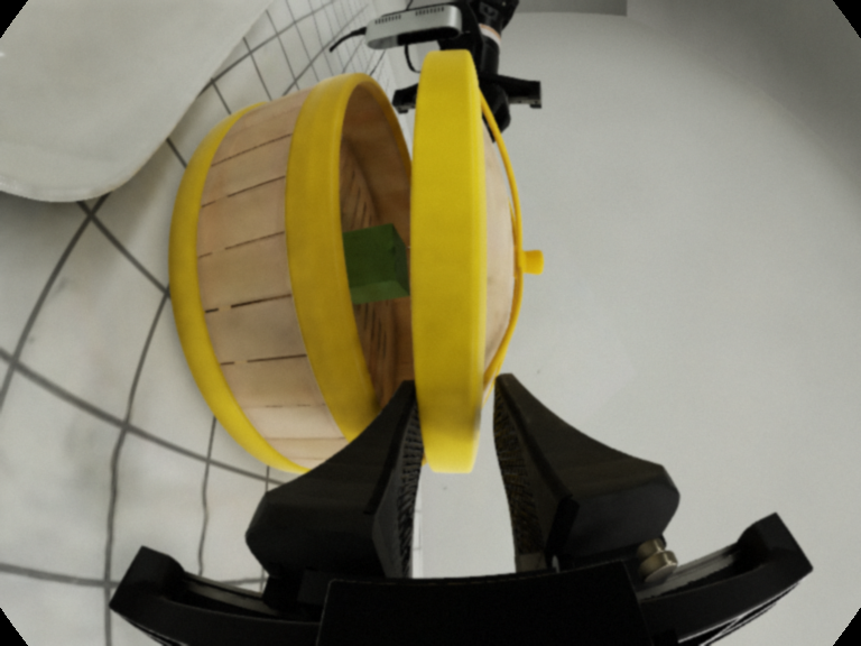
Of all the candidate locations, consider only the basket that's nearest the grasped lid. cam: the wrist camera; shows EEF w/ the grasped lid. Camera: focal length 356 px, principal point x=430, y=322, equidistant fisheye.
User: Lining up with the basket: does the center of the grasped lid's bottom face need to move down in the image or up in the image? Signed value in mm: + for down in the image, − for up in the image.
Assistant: 0.3

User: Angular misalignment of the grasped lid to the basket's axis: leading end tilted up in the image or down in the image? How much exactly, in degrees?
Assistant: 8° up

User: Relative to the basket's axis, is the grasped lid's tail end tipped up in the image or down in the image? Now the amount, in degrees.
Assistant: 8° down

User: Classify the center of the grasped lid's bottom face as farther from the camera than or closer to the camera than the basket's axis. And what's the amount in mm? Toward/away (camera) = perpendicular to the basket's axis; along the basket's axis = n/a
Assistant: Can't tell exactly from this view: probably between 12.0 mm closer and 4.0 mm farther. I'd look again from closer, or from another side.

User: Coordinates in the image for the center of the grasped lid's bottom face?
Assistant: x=446, y=261

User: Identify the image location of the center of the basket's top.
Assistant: x=412, y=267

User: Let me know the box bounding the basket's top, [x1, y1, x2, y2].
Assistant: [336, 73, 443, 463]

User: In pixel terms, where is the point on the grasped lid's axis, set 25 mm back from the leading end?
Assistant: x=491, y=261

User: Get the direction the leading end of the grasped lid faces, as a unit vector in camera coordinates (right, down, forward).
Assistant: [-0.99, -0.01, 0.14]

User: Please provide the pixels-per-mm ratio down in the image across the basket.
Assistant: 1.8

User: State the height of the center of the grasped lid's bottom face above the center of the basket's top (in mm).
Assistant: 19.7

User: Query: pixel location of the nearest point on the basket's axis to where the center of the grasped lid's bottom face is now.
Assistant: x=446, y=262

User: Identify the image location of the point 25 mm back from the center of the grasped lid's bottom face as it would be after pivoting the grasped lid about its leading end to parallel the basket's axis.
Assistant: x=491, y=255

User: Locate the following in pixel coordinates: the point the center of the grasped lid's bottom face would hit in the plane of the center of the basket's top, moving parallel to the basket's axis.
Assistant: x=411, y=267

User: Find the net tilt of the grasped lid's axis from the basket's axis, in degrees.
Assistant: 8
